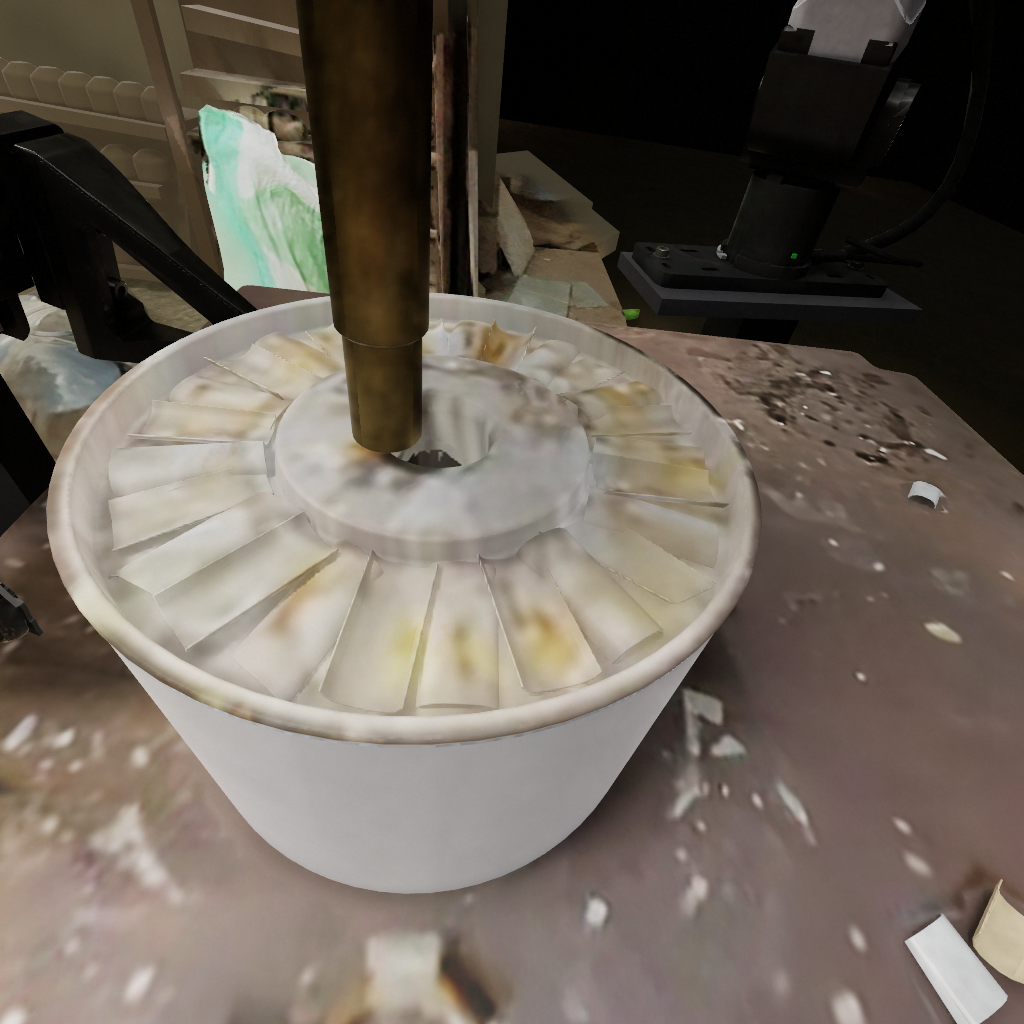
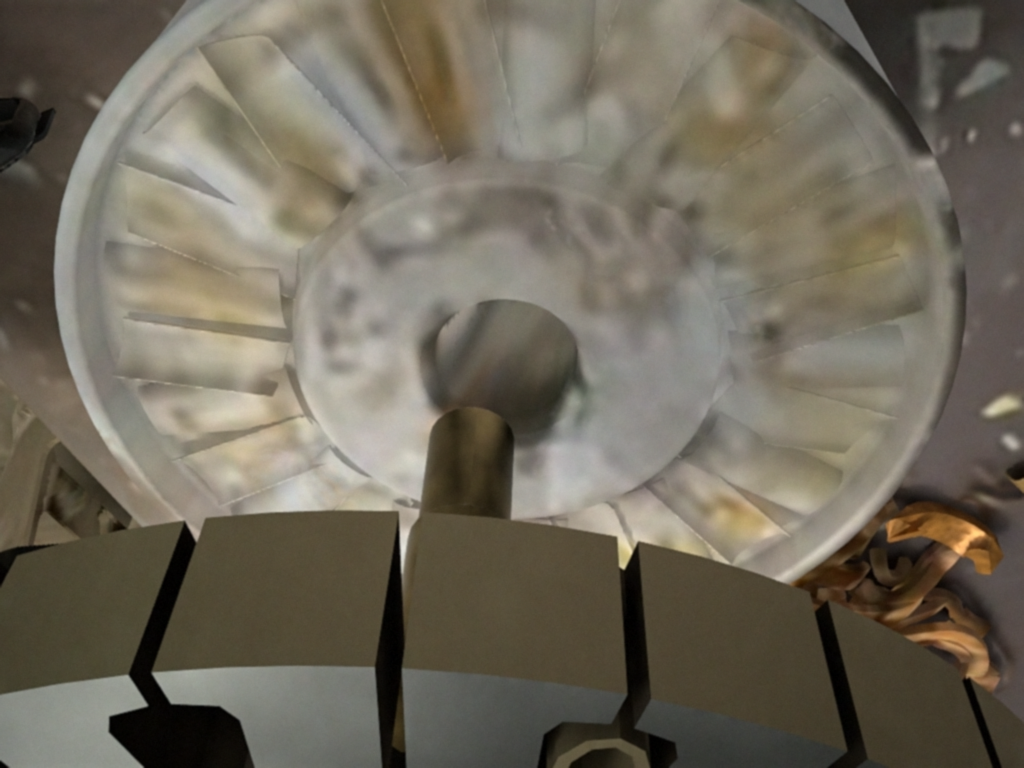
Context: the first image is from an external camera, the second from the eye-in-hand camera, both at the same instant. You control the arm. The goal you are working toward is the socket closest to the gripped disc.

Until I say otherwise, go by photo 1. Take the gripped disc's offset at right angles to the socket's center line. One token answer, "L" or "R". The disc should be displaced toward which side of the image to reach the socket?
R
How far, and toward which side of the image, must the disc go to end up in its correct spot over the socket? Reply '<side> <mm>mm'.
right 10mm
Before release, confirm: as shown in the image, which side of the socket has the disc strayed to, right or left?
Left
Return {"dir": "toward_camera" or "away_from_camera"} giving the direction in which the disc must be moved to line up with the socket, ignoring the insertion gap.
{"dir": "away_from_camera"}
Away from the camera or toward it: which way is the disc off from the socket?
toward
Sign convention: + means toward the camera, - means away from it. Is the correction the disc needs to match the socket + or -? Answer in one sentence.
The correction is -.
